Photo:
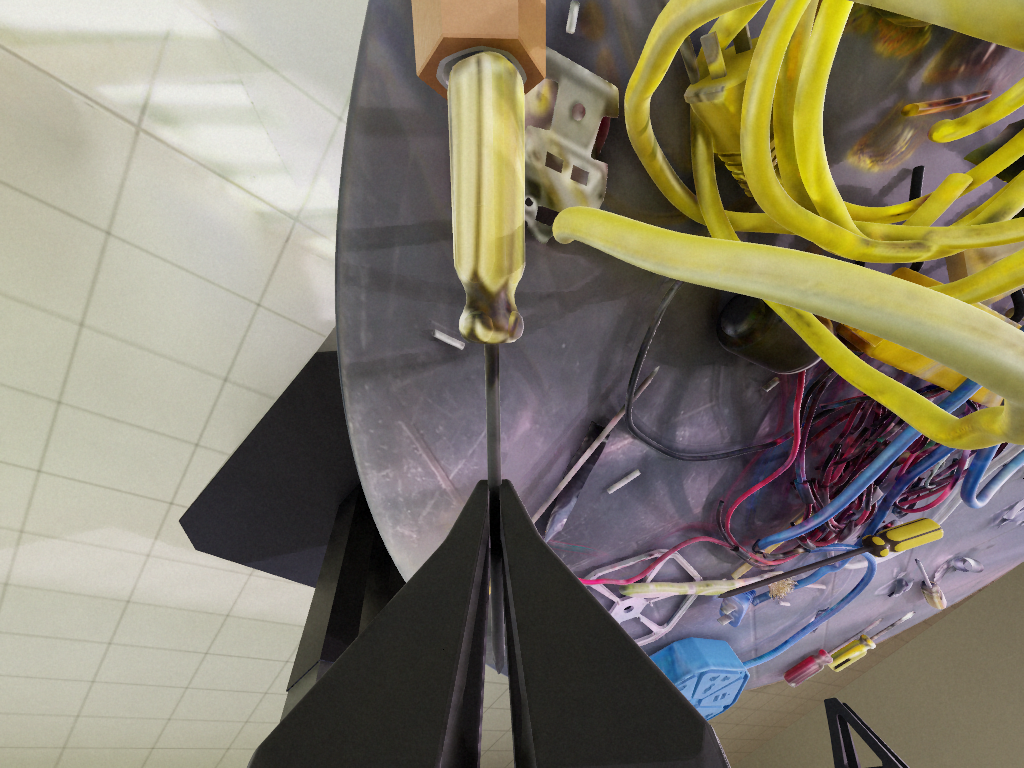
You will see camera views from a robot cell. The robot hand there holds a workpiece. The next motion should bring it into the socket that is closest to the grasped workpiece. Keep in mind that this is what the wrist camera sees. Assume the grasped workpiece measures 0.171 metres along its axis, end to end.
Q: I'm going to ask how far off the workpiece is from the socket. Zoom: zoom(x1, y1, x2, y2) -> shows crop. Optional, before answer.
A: zoom(350, 0, 740, 390)
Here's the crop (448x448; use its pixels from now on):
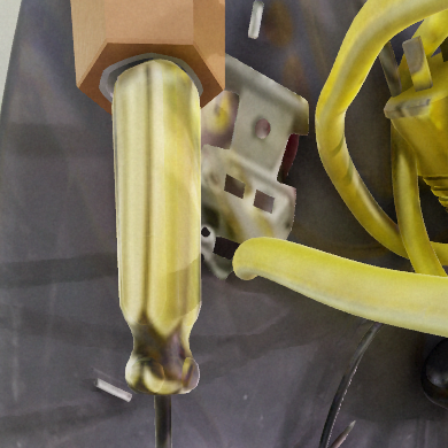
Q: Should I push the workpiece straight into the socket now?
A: Not yet. Tilt the workpiece's tail end 2° away from the camera, pivoting on its leading end. Shift the workpiece 1.0 mm left and 5.0 mm away from the camera. Then guide it straight in.
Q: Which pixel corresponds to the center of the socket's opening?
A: (151, 89)
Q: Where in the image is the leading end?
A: (155, 75)
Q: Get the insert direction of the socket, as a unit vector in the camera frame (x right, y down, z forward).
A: [-0.02, -0.98, -0.22]
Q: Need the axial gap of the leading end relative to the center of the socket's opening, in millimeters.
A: 0.2 mm
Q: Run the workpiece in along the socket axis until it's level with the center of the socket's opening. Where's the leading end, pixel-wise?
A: (155, 74)
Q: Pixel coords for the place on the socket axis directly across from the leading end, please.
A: (151, 90)
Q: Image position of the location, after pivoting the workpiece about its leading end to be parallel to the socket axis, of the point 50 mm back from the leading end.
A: (164, 327)
